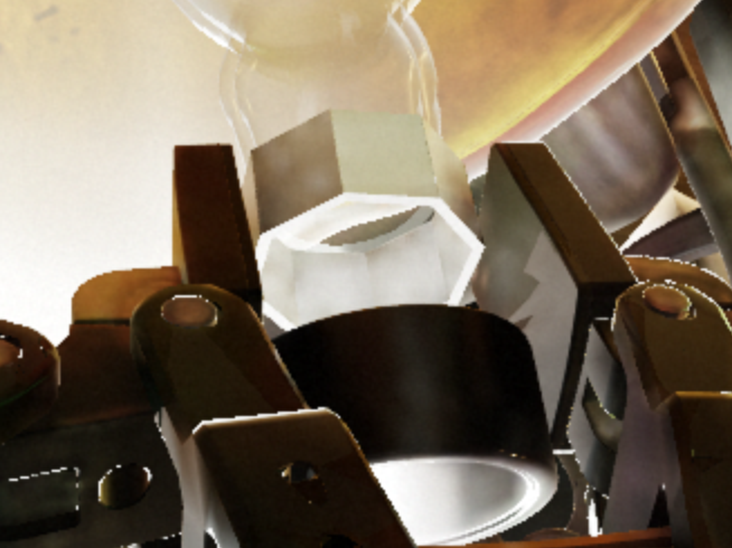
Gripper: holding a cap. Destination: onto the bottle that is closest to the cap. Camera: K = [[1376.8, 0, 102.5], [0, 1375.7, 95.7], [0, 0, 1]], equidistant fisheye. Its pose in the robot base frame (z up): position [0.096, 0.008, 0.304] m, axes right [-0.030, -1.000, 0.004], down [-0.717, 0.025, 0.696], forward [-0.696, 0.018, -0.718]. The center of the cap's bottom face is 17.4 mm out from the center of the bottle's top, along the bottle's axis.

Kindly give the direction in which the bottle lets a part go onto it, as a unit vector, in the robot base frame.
[0.00, 0.00, -1.00]
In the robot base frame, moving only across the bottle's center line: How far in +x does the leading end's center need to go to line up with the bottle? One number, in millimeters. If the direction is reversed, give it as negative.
-3.4
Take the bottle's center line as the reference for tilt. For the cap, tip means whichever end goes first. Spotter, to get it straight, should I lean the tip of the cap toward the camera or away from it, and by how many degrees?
Away from the camera, 9.4°
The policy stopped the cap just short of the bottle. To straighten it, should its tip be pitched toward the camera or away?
Its tip should be pitched away from the camera.
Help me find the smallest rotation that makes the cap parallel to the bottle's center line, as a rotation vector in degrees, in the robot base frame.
[-1, 9, 0]
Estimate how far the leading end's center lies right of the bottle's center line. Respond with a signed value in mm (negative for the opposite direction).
-0.1
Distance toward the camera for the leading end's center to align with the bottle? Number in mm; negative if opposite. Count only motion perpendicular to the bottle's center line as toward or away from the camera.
-3.5
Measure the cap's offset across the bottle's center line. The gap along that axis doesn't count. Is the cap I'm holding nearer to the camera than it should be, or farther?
It's nearer than it should be.
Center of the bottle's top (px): (364, 271)
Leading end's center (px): (379, 372)
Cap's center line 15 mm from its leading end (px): (395, 496)
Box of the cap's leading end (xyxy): [225, 298, 530, 433]
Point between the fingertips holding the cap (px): (351, 219)
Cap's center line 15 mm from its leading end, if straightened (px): (396, 487)
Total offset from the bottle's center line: 3.5 mm
